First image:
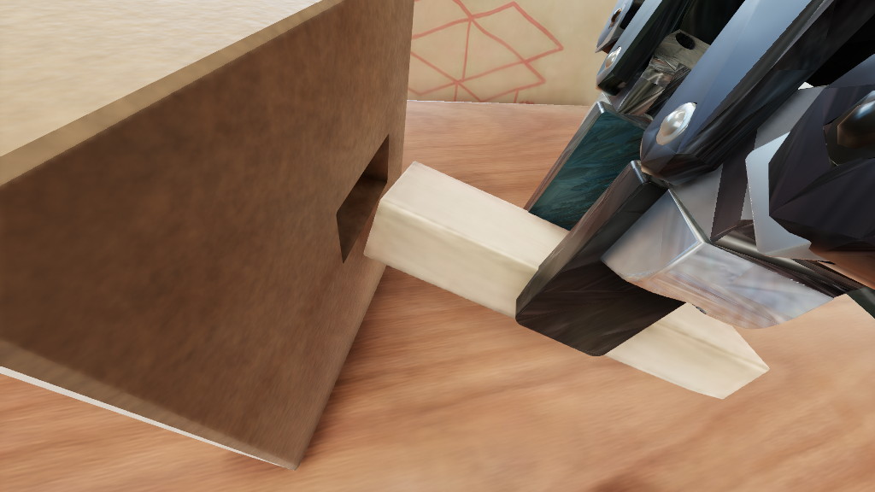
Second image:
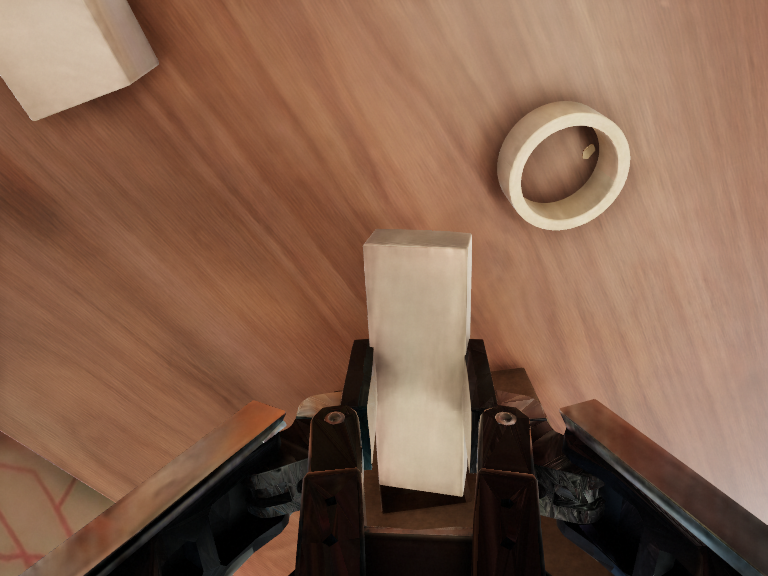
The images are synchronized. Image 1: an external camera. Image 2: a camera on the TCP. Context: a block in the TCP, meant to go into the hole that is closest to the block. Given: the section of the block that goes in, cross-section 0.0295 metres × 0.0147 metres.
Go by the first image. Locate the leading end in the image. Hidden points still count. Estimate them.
[390, 202]
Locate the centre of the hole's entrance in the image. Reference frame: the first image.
[367, 195]
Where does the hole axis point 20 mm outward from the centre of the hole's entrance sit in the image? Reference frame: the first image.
[443, 216]
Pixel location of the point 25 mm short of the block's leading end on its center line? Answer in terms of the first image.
[482, 241]
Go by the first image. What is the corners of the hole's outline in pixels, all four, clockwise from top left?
[389, 132], [387, 183], [343, 264], [335, 213]
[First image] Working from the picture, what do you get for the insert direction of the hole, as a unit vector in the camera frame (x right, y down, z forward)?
[-0.96, -0.27, 0.03]
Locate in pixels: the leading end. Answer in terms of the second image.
[423, 476]
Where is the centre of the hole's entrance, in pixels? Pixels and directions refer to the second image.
[423, 486]
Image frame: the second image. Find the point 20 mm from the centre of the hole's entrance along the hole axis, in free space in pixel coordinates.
[421, 450]
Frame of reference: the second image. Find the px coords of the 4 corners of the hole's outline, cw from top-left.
[377, 472], [461, 461], [472, 501], [381, 513]
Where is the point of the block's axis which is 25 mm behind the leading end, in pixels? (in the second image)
[422, 419]
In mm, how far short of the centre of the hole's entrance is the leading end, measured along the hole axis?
6 mm
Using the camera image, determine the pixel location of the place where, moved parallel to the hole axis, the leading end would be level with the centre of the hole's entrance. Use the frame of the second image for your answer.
[424, 487]
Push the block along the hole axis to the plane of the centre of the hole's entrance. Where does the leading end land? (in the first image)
[366, 195]
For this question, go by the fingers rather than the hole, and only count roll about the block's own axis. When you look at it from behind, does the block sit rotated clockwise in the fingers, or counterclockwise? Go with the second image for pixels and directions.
clockwise
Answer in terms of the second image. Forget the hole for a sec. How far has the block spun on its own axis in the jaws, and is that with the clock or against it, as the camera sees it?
10 degrees with the clock
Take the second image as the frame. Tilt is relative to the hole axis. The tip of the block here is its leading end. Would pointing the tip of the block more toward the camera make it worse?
Yes
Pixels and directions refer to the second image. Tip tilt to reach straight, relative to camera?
9° away from the camera.
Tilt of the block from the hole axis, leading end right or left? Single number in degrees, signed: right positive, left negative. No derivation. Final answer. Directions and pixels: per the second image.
-1
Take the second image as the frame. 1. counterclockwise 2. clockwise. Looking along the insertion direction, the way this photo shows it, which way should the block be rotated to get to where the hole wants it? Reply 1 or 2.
1
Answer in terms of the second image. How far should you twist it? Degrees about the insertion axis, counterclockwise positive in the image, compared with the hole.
+18
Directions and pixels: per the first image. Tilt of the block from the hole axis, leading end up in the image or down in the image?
Up
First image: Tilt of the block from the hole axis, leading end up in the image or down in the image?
Up
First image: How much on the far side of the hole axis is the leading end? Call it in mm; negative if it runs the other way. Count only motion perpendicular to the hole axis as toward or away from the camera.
0
